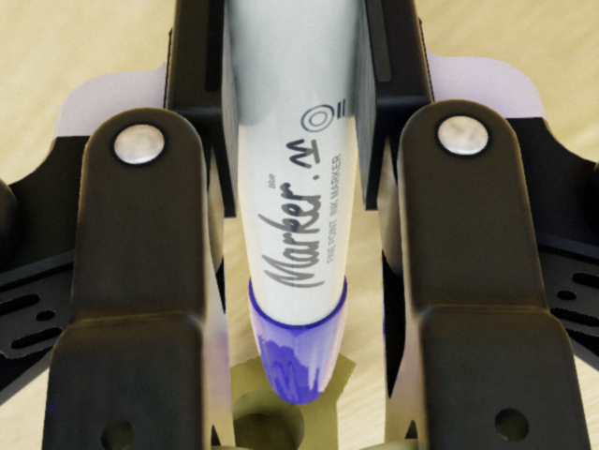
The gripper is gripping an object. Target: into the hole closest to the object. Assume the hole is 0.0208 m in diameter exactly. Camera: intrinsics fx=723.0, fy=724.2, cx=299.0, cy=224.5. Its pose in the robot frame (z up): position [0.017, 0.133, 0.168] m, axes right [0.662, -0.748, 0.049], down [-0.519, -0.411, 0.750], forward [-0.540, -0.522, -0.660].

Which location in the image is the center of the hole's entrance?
(266, 425)
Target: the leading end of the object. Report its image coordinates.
(299, 377)
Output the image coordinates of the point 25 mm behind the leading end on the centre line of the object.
(298, 330)
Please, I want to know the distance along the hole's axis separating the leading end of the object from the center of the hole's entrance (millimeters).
11.3
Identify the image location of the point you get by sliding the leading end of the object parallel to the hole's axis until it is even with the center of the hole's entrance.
(291, 398)
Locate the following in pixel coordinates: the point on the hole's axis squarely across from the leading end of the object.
(272, 404)
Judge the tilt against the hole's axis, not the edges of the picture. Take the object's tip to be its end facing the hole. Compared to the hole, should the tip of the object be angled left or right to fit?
Left.
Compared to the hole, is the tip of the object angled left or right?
Right.
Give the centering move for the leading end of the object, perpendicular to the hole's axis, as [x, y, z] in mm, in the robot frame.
[-3.8, 6.2, 8.0]
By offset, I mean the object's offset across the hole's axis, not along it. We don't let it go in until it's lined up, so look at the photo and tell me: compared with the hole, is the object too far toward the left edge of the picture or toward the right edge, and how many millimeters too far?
Toward the right edge, 4.3 mm
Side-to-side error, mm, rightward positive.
4.3 mm
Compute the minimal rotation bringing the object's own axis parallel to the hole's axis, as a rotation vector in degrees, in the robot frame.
[-2, 4, -11]
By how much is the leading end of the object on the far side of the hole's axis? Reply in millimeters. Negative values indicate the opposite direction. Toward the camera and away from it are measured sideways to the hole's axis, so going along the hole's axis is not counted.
9.9
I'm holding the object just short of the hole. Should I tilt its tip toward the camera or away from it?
Toward the camera.
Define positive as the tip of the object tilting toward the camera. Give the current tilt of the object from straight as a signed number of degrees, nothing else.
-7
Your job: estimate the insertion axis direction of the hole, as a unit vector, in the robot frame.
[-0.85, -0.52, 0.00]
